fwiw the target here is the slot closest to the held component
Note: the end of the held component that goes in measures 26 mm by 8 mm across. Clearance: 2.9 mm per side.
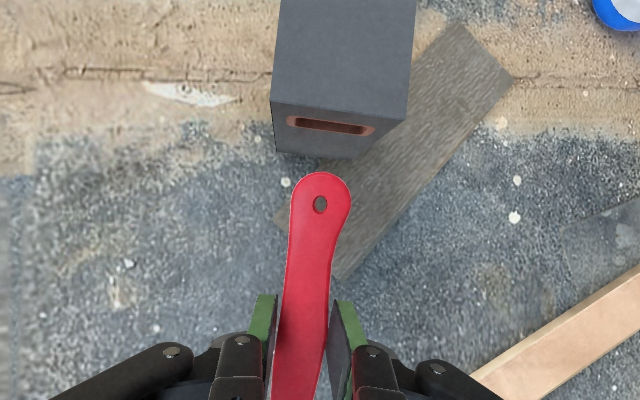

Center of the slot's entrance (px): (330, 126)
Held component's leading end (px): (325, 172)
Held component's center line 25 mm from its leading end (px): (317, 229)
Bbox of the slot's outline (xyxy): [293, 116, 369, 135]
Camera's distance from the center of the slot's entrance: 14.1 cm
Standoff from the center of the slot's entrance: 20.7 mm
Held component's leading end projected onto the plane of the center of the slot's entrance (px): (330, 124)
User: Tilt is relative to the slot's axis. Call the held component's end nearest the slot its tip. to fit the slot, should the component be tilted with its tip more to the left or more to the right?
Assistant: left
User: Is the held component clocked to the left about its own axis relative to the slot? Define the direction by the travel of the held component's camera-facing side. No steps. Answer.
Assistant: Yes
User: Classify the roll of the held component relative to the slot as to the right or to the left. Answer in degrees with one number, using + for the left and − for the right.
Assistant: 12.3
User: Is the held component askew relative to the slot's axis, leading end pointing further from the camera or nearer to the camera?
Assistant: Nearer
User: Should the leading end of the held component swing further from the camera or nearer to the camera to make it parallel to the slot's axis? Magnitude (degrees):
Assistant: 6.3° further
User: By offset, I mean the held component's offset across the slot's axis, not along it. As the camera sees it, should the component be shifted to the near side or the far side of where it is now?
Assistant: the far side
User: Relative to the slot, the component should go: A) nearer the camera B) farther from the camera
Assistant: B
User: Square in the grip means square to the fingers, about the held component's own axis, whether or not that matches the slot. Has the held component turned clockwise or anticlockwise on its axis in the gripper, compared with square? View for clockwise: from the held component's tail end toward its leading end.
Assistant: Anticlockwise
